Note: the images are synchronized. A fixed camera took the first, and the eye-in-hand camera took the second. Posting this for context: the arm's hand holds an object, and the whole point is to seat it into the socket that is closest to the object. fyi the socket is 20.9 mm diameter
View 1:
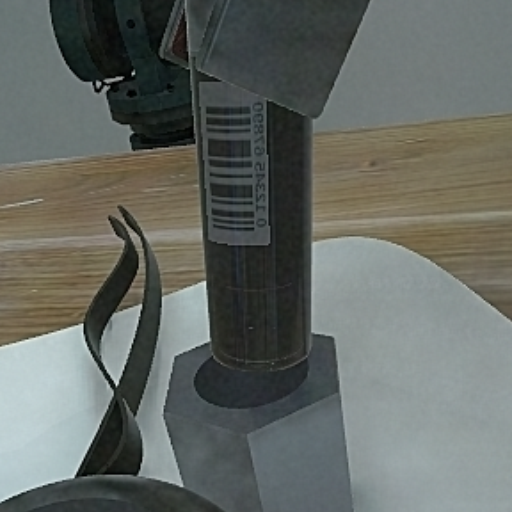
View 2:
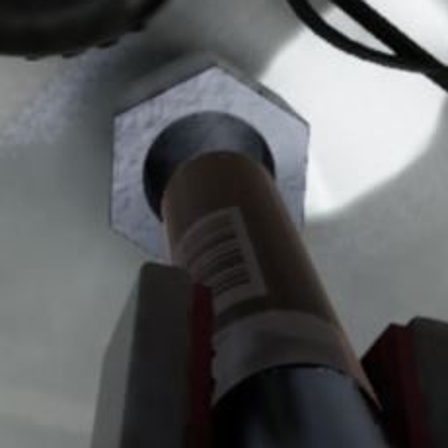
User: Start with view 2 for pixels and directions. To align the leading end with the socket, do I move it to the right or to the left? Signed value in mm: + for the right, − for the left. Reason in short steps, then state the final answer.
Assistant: Leading end at (219, 201), socket at (209, 177)
Gap along the axis ≈ 2.0 mm
Pushed straight in, it lands at (218, 198)
Its miss has a component of 9.5 px to the right
Scale that way ≈ 6.35 px/mm
Offset = 9.5 / 6.35 = 1.5 mm
Final answer: -1.5

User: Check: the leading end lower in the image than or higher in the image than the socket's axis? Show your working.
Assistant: Leading end at (219, 201), socket at (209, 177)
Gap along the axis ≈ 2.0 mm
Pushed straight in, it lands at (218, 198)
Its miss has a component of 21.9 px toward the bottom of the picture
Scale that way ≈ 6.22 px/mm
Offset = 21.9 / 6.22 = 3.5 mm
Final answer: Lower

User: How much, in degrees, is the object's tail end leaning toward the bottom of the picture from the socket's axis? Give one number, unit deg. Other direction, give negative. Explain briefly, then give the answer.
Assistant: Leading end at (219, 201)
50 mm back along its center line: (275, 387)
If it were straight, that would be at (252, 312)
The difference has a component of 78.2 px toward the bottom of the picture
At about 8.97 px/mm, that's 78.2 / 8.97 = 8.7 mm
Its tail end leans asin(8.7 / 50) = 10° that way, so its leading end points toward the top of the picture
Final answer: 10

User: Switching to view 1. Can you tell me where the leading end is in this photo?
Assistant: (260, 352)

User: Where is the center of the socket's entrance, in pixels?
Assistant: (250, 372)

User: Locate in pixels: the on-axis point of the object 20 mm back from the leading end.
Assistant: (257, 245)

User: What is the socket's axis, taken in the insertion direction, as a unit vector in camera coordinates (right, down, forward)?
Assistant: [0.20, 0.79, 0.58]

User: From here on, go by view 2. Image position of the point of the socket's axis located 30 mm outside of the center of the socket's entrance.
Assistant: (223, 226)

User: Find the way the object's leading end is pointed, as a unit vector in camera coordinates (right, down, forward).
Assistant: [-0.10, -0.33, 0.94]

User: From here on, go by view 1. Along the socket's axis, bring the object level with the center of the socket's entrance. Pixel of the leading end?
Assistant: (262, 361)

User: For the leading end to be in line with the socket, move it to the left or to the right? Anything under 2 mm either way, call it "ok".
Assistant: Left

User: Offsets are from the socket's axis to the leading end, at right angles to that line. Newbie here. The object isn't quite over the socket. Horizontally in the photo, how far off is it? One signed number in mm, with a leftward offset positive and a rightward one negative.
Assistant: -2.5 mm
